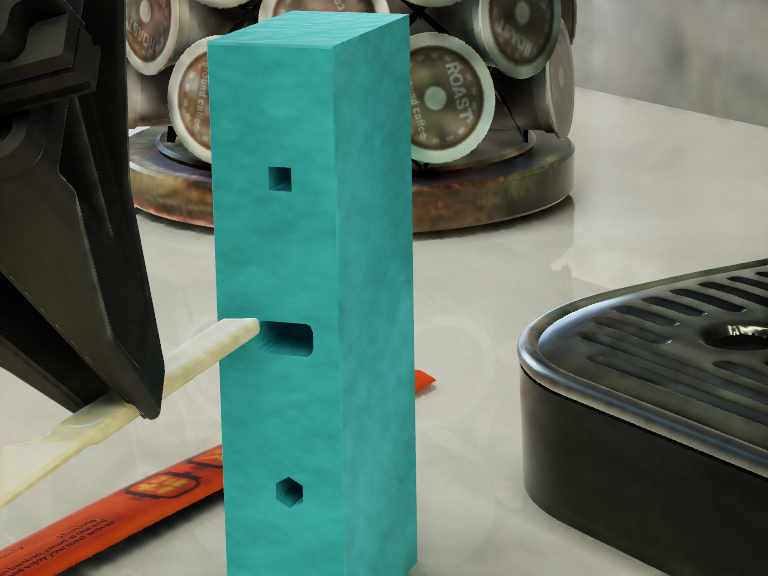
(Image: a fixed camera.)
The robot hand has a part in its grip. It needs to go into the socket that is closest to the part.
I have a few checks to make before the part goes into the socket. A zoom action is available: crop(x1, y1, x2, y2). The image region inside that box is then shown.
crop(150, 210, 350, 410)
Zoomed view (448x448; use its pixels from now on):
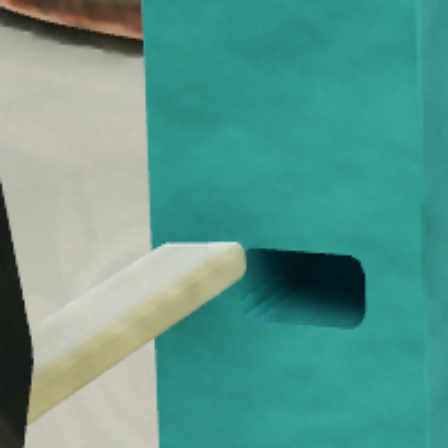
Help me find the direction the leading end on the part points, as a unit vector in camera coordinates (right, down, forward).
[0.33, -0.24, 0.91]
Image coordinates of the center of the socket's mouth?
(301, 288)
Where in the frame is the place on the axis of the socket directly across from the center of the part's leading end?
(265, 314)
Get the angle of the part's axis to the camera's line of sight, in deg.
27 deg
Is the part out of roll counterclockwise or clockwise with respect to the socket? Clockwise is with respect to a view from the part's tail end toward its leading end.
Counterclockwise
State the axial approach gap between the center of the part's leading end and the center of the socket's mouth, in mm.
9.5 mm
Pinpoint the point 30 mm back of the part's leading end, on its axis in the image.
(82, 340)
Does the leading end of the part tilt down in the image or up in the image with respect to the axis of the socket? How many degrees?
0 deg
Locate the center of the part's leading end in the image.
(208, 256)
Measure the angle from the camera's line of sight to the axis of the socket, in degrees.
27 deg
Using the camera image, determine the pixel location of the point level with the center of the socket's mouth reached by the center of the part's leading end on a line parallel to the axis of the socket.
(246, 231)
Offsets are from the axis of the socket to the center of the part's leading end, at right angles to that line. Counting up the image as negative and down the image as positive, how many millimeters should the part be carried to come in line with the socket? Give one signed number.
+5.3 mm
